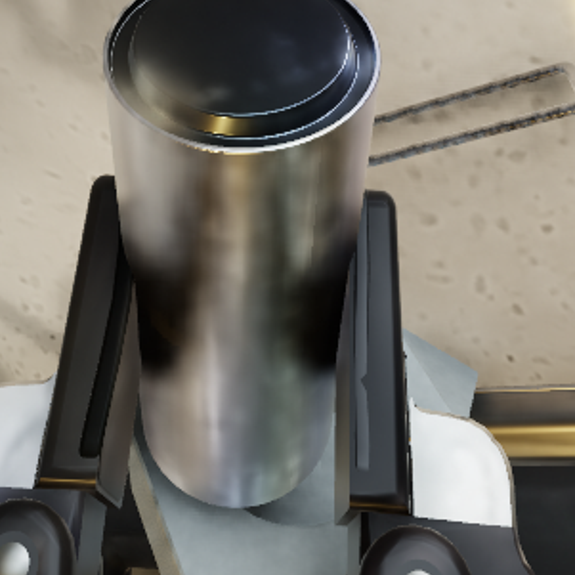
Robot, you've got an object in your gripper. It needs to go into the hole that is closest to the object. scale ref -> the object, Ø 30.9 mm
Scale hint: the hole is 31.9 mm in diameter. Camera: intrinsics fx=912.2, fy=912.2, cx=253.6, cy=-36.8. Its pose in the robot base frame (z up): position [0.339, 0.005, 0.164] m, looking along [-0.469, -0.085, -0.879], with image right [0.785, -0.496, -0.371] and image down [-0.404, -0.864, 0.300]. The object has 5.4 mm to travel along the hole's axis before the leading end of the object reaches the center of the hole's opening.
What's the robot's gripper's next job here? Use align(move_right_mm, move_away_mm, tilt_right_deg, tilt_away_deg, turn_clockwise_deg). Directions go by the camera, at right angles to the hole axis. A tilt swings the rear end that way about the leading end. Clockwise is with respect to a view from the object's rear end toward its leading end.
align(9.4, 0.7, 0, 1, 0)

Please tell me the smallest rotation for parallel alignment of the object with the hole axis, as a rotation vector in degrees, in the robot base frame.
[-1, 0, 0]

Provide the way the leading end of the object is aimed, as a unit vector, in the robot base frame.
[-0.62, -0.73, -0.28]

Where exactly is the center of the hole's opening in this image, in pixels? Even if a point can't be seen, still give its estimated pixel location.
(294, 422)

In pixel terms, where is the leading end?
(237, 406)

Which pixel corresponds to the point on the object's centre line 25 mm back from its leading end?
(238, 319)

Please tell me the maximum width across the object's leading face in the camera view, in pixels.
190 px

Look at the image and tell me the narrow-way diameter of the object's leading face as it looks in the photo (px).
187 px

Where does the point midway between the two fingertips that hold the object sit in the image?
(245, 204)

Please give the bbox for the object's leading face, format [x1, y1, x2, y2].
[142, 319, 332, 508]

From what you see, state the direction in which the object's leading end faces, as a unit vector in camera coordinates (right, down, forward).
[-0.02, 0.80, 0.60]

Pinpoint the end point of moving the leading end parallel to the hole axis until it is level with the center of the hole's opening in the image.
(237, 423)
